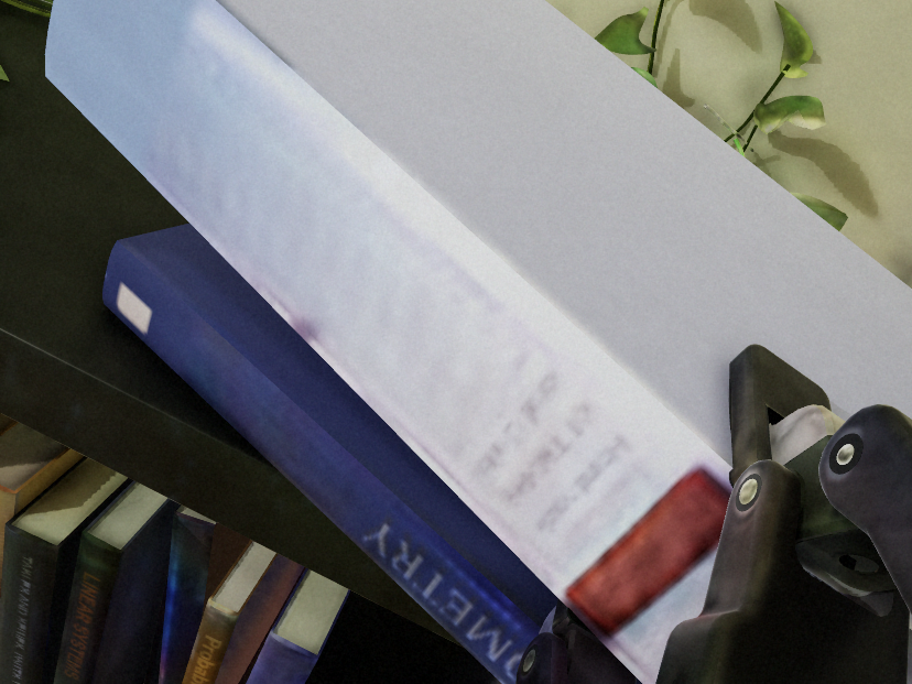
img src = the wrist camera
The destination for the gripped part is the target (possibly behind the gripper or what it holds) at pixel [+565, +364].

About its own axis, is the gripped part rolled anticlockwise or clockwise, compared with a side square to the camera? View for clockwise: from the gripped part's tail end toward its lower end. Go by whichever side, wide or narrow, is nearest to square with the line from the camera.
clockwise
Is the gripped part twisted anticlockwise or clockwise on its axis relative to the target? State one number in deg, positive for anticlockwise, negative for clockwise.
-0.8
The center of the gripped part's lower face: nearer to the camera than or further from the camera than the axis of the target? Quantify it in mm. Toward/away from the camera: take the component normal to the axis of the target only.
nearer, 24.7 mm
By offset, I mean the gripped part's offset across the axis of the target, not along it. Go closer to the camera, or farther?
Farther.
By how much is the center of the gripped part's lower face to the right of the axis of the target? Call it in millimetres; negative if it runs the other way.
-20.5
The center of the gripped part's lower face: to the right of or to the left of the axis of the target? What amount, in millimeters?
left, 20.5 mm
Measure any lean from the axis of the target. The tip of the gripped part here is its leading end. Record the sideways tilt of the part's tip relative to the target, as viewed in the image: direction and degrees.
Left, 4.8°
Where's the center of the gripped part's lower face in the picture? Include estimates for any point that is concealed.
(555, 275)
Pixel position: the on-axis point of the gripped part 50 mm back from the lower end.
(636, 161)
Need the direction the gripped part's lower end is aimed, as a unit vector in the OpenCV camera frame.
[-0.52, 0.72, 0.46]
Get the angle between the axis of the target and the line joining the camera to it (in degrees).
55.1°
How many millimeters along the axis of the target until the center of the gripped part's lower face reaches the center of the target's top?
46.8 mm
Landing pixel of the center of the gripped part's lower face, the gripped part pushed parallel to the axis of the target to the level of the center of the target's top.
(501, 369)
